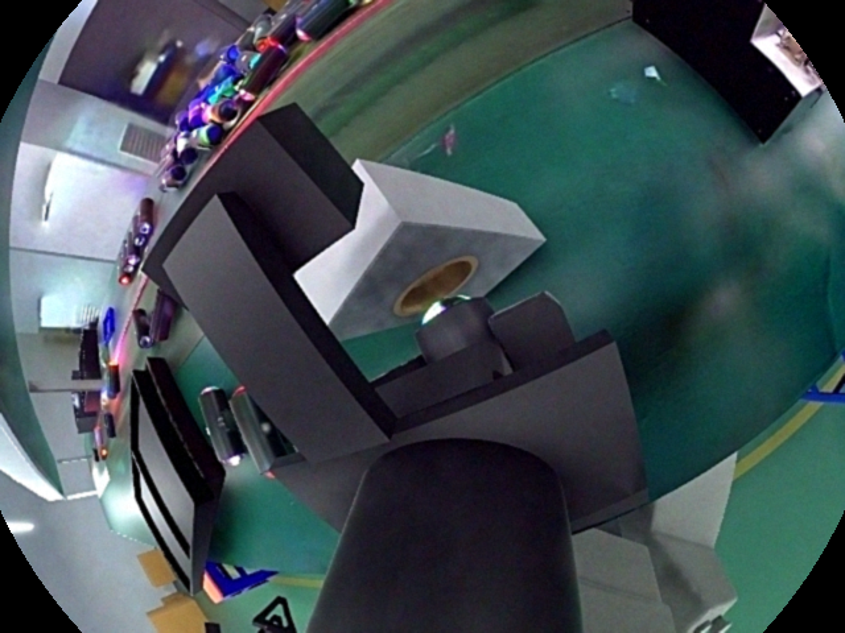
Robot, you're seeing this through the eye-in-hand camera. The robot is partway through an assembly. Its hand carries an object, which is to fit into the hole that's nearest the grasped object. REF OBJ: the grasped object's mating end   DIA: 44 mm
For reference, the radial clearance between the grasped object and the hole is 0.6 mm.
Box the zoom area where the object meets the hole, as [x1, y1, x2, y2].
[360, 210, 500, 350]
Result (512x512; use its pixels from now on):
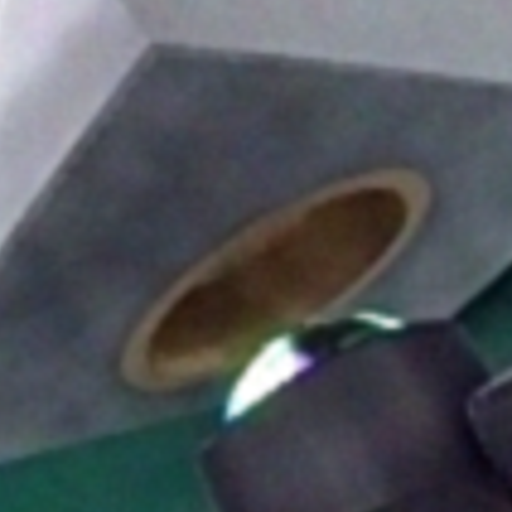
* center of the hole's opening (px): (280, 286)
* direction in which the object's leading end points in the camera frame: [-0.44, -0.85, 0.28]
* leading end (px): (296, 338)
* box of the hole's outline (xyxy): [147, 187, 406, 375]
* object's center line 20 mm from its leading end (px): (360, 455)
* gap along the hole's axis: 7.2 mm
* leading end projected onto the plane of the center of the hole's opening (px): (271, 299)
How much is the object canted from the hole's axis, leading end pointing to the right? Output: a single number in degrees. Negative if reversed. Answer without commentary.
4
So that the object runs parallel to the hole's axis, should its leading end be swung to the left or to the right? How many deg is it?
left, 4 deg
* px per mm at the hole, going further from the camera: 2.2
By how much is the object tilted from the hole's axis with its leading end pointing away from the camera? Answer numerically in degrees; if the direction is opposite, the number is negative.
1
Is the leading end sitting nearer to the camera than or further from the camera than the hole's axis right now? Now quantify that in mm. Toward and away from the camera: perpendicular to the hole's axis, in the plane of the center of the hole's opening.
Unclear from this view: somewhere between 0.0 mm and 10.0 mm further. I'd look again from closer, or from another side.
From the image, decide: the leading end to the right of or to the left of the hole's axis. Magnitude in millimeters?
left, 2.2 mm
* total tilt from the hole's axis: 4 deg
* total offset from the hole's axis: 3.5 mm
